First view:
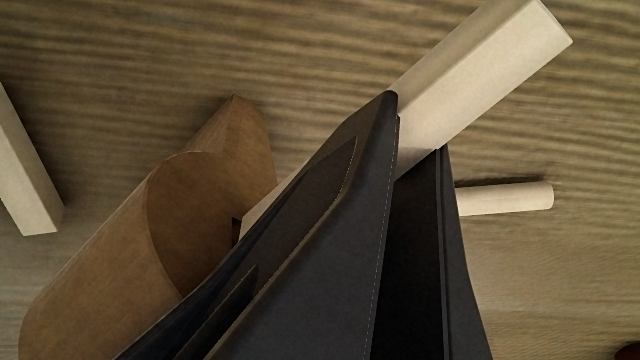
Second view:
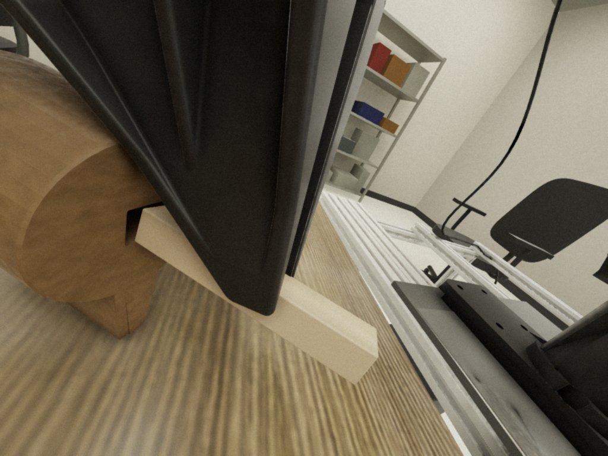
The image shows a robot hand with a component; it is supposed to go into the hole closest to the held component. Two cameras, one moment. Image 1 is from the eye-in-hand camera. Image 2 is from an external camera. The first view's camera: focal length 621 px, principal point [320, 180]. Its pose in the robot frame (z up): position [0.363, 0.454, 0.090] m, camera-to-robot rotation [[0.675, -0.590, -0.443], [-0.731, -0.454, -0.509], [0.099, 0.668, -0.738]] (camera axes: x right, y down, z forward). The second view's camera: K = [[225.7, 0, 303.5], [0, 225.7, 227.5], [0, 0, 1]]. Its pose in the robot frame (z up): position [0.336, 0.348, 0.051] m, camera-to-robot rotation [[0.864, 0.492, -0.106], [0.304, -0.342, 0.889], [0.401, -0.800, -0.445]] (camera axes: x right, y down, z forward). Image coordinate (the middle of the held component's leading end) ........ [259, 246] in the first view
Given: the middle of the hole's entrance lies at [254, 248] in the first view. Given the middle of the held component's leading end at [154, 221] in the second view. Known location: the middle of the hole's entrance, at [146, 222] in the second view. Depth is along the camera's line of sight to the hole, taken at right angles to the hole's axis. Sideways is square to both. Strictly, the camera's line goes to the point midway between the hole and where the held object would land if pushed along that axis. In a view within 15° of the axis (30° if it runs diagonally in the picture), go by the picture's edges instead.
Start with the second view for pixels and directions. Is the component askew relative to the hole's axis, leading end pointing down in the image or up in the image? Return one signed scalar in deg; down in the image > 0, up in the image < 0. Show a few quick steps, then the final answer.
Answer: Leading end at [154, 221]
50 mm back along its center line: [304, 316]
If it were straight, that would be at [305, 314]
The difference has a component of 2.2 px down in the image
At about 4.03 px/mm, that's 2.2 / 4.03 = 0.5 mm
Its rear end leans asin(0.5 / 50) = 1° that way, so its leading end points up in the image
So: -1

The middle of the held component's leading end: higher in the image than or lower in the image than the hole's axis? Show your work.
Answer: Leading end at [154, 221], hole at [146, 222]
Gap along the axis ≈ 2.3 mm
Pushed straight in, it lands at [148, 217]
Its miss has a component of 5.5 px up in the image
Scale that way ≈ 3.73 px/mm
Offset = 5.5 / 3.73 = 1.5 mm
So: Higher

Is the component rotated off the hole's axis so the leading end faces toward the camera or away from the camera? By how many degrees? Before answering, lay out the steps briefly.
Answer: If it were straight, the component would be seen about 55° from end-on
It's seen about 54° from end-on
Its rear end leans 55 - 54 = 1° toward the camera, so its leading end points away from the camera
So: 1 deg away

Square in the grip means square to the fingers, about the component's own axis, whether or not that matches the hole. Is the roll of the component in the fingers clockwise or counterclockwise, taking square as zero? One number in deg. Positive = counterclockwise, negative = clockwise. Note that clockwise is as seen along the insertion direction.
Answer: -1

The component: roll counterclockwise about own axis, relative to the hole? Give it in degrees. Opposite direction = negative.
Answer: -8
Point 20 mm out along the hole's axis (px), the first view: [320, 191]
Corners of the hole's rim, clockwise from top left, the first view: [231, 216], [274, 238], [277, 282], [231, 259]
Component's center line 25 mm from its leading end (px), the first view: [346, 173]
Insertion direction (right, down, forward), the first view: [-0.67, 0.59, 0.44]
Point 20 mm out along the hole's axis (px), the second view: [202, 257]
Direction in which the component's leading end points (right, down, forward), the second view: [-0.86, -0.50, 0.12]
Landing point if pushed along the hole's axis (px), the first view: [251, 252]
